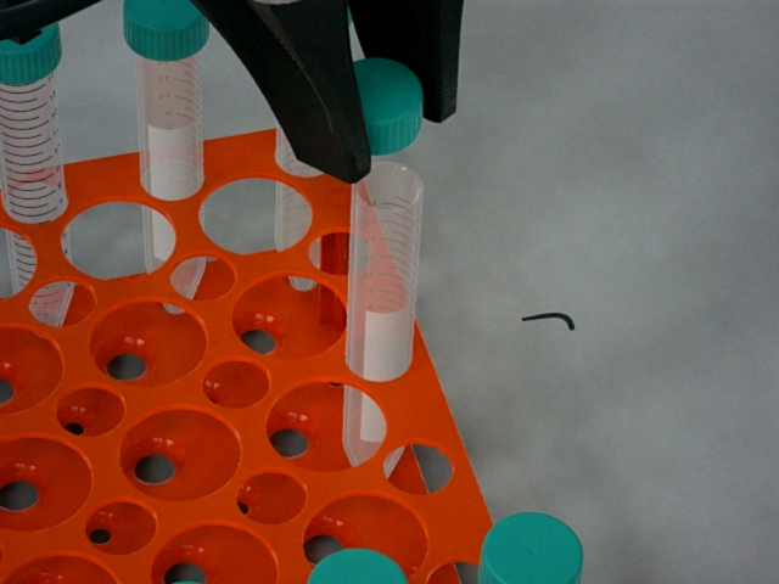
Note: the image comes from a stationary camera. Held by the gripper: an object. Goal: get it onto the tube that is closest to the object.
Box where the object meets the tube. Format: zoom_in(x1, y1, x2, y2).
zoom_in(250, 70, 440, 260)
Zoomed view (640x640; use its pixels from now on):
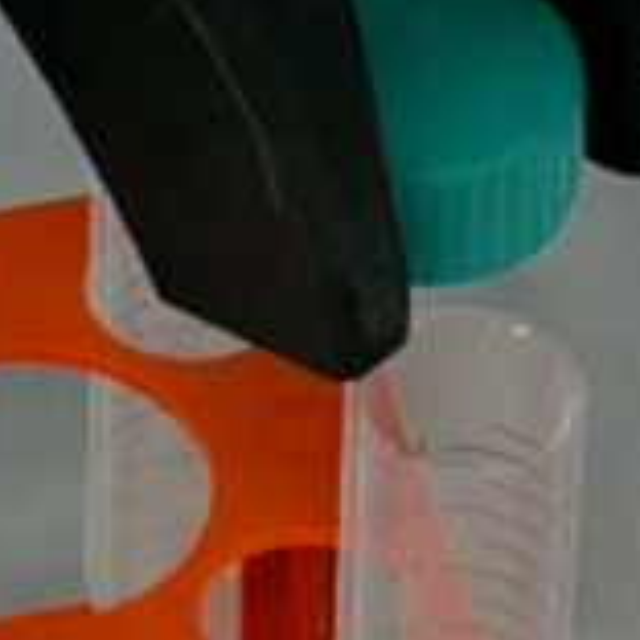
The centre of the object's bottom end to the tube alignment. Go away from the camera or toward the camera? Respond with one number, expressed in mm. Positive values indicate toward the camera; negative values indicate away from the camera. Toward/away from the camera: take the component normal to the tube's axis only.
-0.2
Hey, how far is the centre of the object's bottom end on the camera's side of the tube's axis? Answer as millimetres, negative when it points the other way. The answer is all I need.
0.2
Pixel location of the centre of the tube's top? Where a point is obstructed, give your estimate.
(465, 393)
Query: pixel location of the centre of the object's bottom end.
(421, 174)
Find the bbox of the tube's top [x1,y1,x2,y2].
[344, 307, 587, 481]
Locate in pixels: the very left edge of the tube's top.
(344, 387)
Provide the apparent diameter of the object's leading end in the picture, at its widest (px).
319 px
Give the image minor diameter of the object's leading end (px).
227 px
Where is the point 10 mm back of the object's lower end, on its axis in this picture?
(425, 68)
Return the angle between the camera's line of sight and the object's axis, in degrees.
45 degrees
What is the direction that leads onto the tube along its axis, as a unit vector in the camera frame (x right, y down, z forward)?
[-0.03, 0.67, 0.74]
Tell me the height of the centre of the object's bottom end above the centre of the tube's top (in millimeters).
21.0 mm
